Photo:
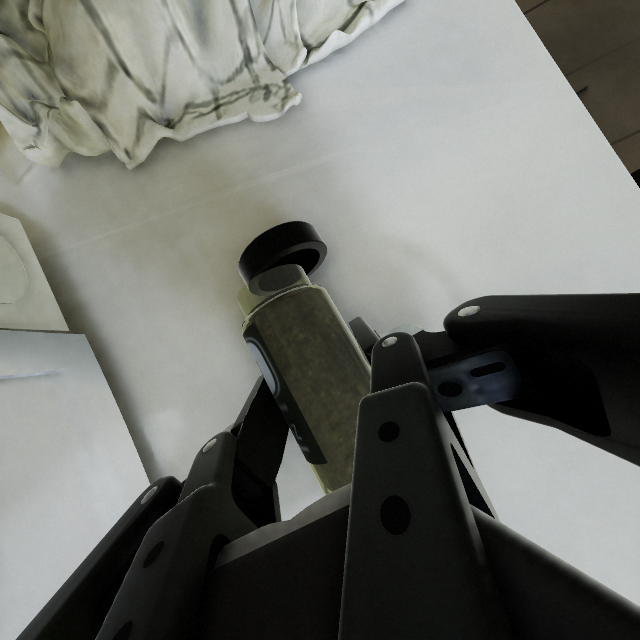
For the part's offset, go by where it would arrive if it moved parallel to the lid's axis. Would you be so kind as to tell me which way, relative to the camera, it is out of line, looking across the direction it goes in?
Toward the camera
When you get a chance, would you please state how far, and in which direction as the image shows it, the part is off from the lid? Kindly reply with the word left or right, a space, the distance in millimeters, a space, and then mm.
left 11.5 mm
